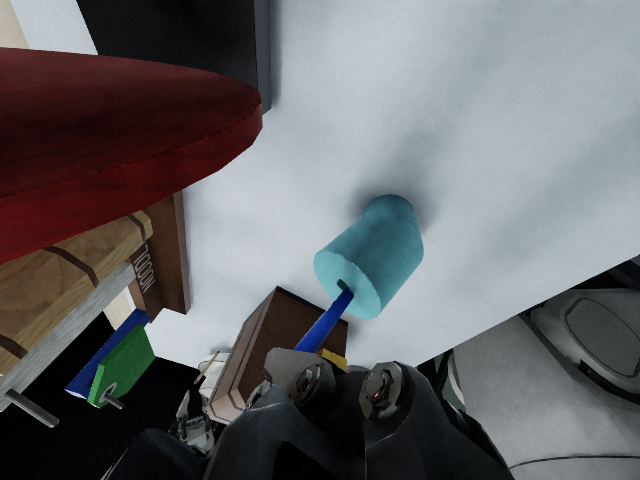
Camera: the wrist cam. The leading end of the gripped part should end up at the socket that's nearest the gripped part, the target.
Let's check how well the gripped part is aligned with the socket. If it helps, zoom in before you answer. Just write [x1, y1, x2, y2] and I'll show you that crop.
[300, 240, 400, 340]
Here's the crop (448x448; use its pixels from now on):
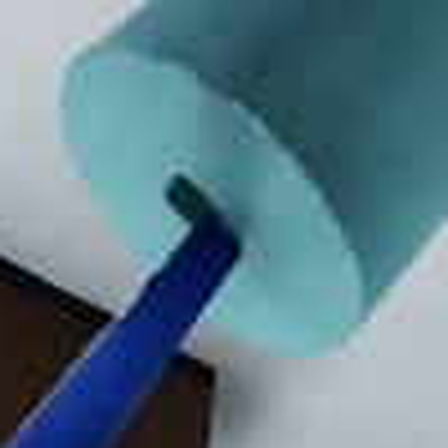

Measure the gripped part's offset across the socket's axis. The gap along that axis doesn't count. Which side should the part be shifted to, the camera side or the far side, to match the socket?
The far side, 3.1 mm.

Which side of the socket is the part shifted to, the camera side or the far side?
The camera side, 3.1 mm.

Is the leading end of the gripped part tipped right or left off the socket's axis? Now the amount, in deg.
4° left

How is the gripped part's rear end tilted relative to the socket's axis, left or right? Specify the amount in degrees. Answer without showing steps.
4° right

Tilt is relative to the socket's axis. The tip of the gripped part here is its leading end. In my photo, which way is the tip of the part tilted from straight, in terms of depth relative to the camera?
Away from the camera

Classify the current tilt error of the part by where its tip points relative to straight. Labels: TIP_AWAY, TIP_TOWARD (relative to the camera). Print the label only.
TIP_AWAY

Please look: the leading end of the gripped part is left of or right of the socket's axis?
Right

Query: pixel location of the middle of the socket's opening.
(193, 207)

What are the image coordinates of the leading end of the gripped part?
(217, 238)

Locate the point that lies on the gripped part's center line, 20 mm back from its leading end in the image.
(160, 313)

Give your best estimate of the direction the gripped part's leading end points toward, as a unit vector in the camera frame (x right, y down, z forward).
[0.49, -0.33, 0.81]

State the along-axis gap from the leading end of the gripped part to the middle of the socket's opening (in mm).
2.4

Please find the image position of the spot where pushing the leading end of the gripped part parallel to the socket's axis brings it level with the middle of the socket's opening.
(227, 228)
